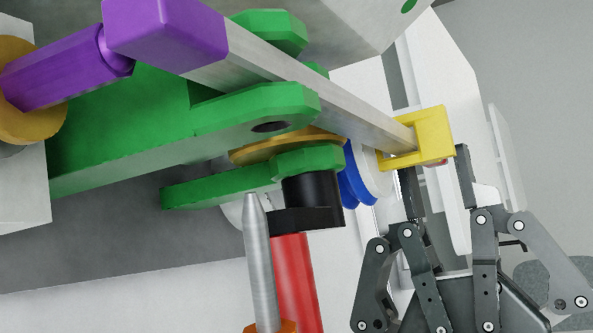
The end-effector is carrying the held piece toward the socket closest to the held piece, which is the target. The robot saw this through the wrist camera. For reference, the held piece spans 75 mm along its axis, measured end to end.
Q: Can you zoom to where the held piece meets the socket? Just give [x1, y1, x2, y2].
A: [180, 90, 410, 320]
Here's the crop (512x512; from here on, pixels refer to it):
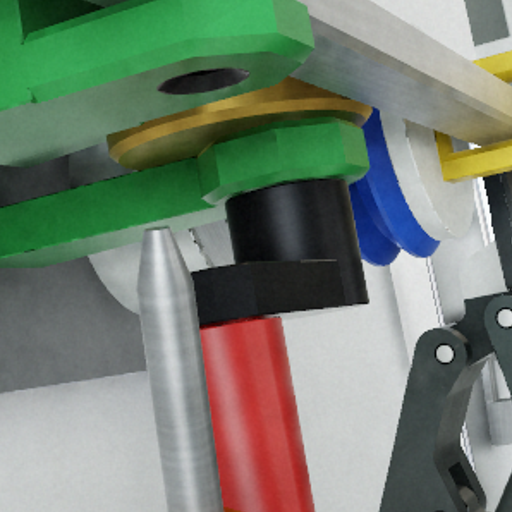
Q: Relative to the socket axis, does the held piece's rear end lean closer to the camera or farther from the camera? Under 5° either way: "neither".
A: farther
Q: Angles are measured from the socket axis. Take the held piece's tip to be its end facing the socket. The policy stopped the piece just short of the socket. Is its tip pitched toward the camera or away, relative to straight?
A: Its tip is pitched toward the camera.
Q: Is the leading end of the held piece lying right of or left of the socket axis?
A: left
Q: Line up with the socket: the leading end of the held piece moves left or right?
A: right
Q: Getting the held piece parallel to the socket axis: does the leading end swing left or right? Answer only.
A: left
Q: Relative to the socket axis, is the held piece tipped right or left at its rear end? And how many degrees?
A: left, 2°
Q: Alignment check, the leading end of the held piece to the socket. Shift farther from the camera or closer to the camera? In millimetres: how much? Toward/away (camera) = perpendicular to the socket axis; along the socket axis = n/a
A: farther, 6.8 mm
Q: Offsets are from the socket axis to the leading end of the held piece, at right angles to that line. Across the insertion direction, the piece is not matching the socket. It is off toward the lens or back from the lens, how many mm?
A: Toward the lens, 6.8 mm.
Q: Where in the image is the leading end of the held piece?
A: [157, 228]
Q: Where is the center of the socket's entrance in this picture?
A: [203, 81]
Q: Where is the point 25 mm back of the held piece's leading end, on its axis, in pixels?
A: [188, 459]
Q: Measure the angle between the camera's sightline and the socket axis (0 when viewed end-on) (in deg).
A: 76°
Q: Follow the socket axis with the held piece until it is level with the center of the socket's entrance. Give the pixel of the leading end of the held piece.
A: [133, 76]
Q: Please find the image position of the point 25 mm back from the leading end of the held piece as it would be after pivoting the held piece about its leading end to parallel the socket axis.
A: [194, 471]
